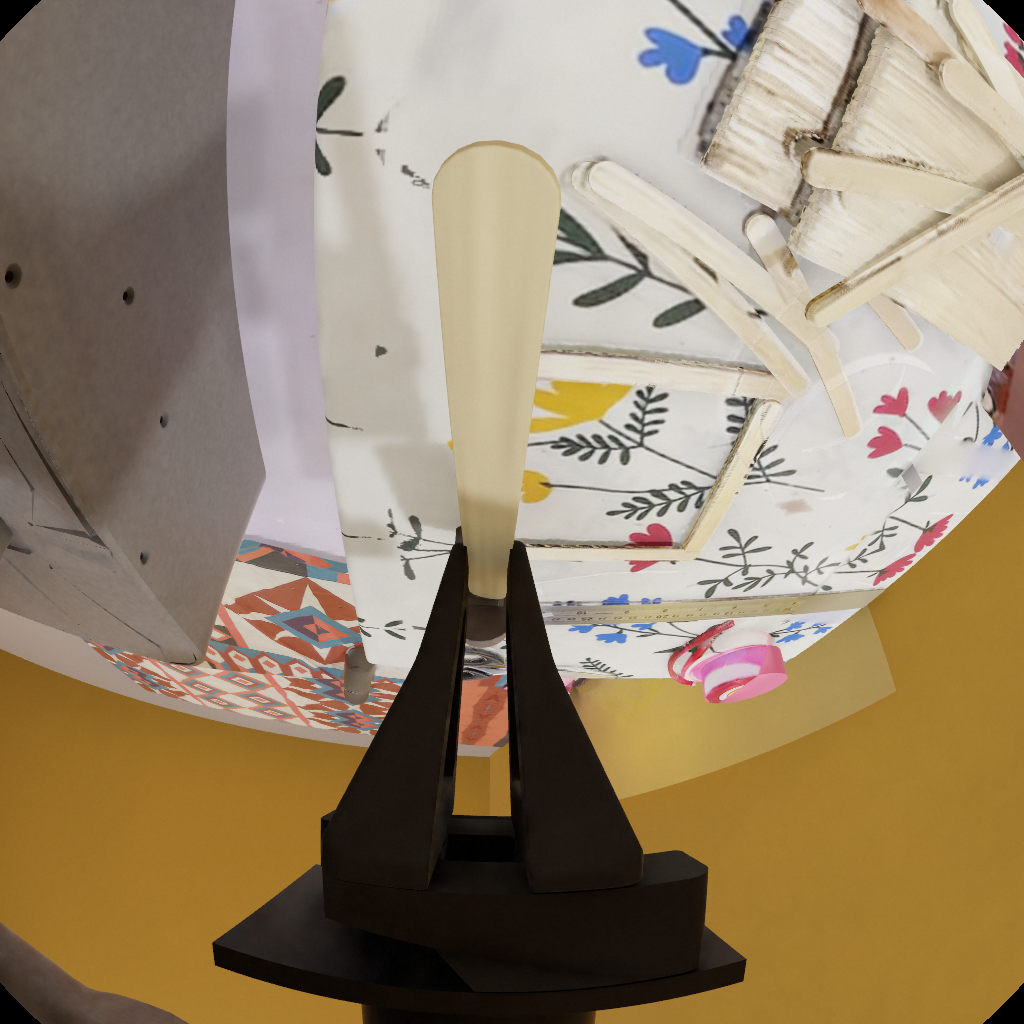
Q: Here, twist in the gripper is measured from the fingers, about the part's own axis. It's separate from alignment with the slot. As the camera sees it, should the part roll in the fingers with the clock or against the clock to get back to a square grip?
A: against the clock
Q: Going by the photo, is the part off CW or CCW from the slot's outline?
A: It's off 7.6° CW.
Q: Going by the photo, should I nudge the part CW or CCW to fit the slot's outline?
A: Nudge it 7.6° CCW.
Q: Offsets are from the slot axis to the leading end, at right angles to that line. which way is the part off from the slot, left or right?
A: right
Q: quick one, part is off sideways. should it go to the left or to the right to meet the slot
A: to the left
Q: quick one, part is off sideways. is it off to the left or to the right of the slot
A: to the right
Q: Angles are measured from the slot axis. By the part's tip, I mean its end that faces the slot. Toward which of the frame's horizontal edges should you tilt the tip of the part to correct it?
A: Toward the top edge
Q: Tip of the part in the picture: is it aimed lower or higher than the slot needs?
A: lower
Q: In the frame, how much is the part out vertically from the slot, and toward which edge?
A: 1.6 mm, toward the top edge
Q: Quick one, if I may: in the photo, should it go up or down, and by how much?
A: Down, 1.6 mm
